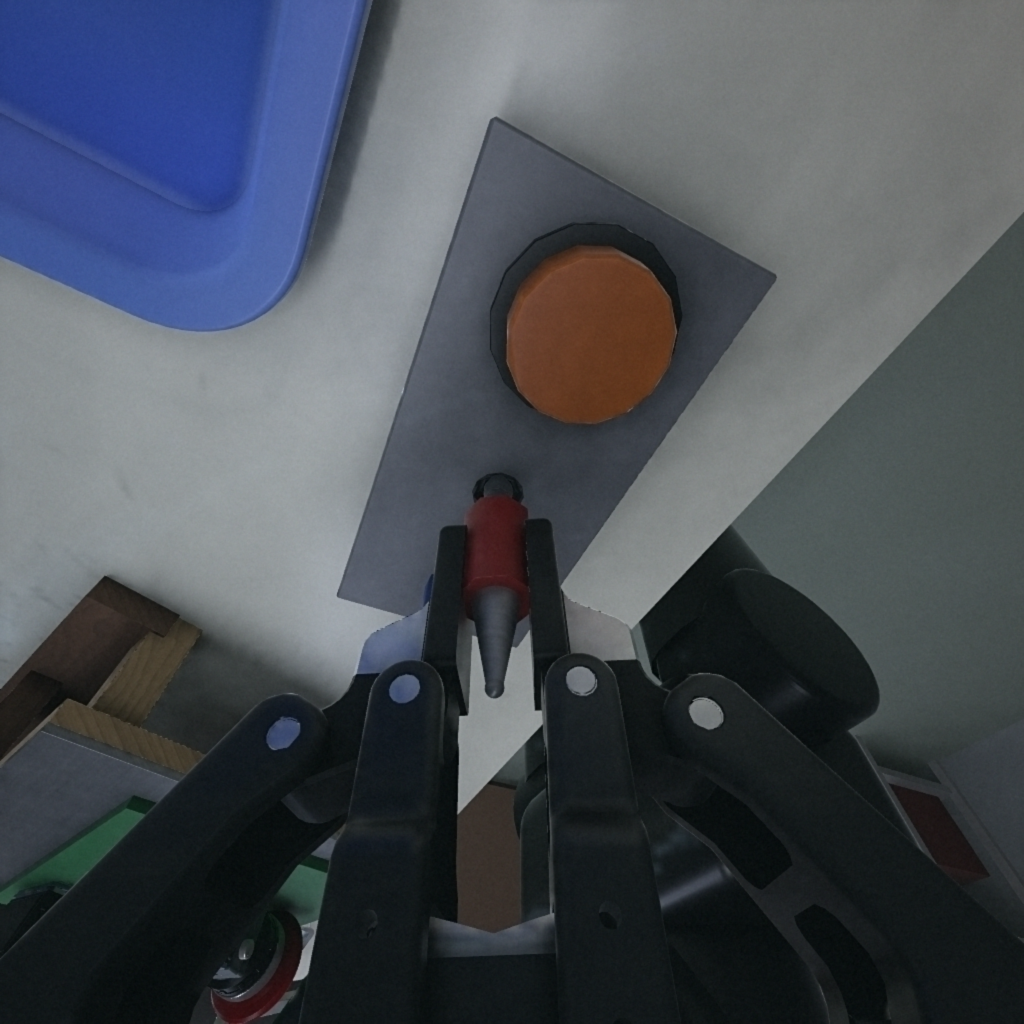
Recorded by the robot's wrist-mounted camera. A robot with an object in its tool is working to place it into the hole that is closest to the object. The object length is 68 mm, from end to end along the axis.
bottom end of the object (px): [498, 481]
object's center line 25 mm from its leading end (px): [497, 538]
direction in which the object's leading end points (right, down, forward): [-0.01, -0.61, 0.79]
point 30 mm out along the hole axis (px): [495, 563]
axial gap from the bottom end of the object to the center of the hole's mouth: 1.2 mm
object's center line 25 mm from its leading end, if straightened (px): [496, 536]
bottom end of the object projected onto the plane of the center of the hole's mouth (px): [498, 479]
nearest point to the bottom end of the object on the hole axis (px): [497, 496]
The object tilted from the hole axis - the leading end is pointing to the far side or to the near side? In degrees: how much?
near side, 1 degree
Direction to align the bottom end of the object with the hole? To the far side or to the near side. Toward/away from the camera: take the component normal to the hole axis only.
far side
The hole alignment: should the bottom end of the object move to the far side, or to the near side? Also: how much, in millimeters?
far side, 5.4 mm
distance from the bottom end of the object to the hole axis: 5.4 mm
